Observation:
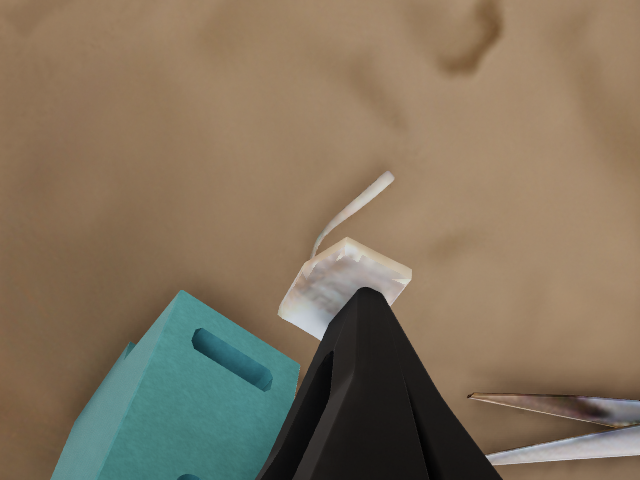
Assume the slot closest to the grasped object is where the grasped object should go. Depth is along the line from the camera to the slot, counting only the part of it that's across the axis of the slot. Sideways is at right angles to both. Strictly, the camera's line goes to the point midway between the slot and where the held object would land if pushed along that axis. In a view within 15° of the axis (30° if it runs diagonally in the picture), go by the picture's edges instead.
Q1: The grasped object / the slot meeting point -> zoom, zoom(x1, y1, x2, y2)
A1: zoom(110, 130, 460, 480)
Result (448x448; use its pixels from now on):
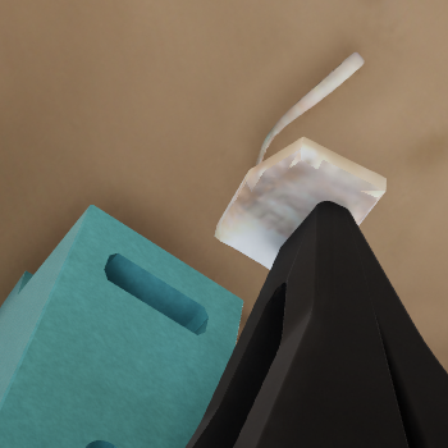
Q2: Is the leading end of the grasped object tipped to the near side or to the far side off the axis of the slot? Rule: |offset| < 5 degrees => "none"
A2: Far side
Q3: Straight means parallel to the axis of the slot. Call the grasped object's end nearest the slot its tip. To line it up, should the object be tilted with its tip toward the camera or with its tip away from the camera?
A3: Tilt it 10° with its tip toward the camera.
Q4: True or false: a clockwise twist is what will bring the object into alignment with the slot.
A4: True
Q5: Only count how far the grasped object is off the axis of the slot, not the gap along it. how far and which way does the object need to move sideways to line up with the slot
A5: 6.1 mm left
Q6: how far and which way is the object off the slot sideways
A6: 6.1 mm right
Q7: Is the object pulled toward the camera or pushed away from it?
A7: pulled
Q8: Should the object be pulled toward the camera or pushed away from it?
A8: pushed
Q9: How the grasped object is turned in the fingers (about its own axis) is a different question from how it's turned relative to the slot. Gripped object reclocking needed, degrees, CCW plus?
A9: +3°
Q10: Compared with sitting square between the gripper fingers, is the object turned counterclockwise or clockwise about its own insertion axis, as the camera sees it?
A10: Clockwise
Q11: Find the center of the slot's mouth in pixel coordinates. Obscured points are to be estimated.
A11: (157, 293)
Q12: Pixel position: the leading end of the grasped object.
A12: (247, 249)
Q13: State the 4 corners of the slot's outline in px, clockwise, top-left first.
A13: (111, 249), (210, 310), (203, 339), (101, 276)
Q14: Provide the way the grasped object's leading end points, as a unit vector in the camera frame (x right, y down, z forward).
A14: [-0.58, 0.54, 0.61]
